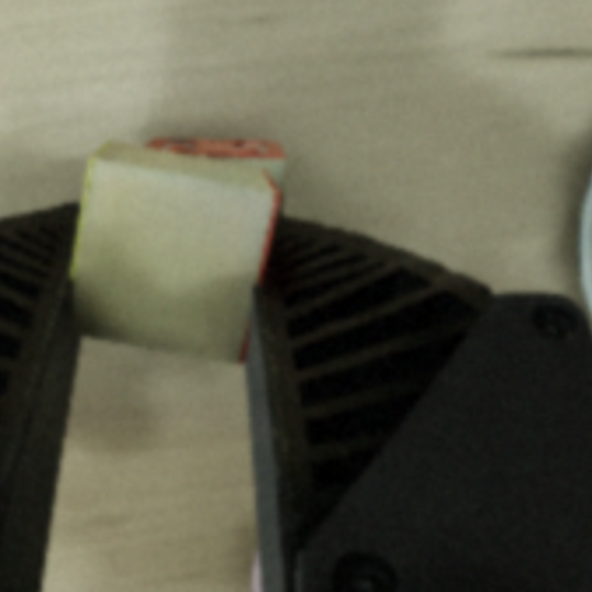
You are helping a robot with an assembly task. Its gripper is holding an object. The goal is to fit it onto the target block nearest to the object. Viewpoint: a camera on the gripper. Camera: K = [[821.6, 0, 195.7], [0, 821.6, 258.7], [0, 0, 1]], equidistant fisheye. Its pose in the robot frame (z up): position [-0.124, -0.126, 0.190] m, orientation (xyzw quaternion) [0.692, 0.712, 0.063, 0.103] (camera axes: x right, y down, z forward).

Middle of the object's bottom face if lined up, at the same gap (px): (208, 235)

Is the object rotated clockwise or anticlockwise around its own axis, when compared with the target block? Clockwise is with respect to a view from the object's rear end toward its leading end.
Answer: Clockwise

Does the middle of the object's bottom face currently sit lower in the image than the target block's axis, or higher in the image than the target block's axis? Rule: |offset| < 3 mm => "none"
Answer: none

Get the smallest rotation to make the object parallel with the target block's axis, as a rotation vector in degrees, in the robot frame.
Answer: [3, 0, 0]
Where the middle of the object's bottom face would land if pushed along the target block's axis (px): (177, 221)
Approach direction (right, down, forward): [0.06, -0.23, 0.97]
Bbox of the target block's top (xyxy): [137, 150, 286, 303]

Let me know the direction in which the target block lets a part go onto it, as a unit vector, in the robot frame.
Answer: [0.00, 0.00, -1.00]

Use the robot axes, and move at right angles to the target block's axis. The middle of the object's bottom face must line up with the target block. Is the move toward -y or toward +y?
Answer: +y
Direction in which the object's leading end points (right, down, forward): [0.00, -0.23, 0.97]

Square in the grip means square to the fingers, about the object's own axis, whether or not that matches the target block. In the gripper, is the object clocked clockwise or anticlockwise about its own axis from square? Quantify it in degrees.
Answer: 9 degrees clockwise

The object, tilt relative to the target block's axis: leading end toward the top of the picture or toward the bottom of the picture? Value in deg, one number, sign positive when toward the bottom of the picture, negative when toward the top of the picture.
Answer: 0
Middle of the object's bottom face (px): (174, 228)
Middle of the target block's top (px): (209, 227)
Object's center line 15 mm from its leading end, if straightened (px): (166, 245)

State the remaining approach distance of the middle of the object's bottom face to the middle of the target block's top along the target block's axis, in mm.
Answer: Hard to tell from nearly end-on: probably 1 to 18 mm. A side view would settle it.
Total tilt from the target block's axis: 3 degrees
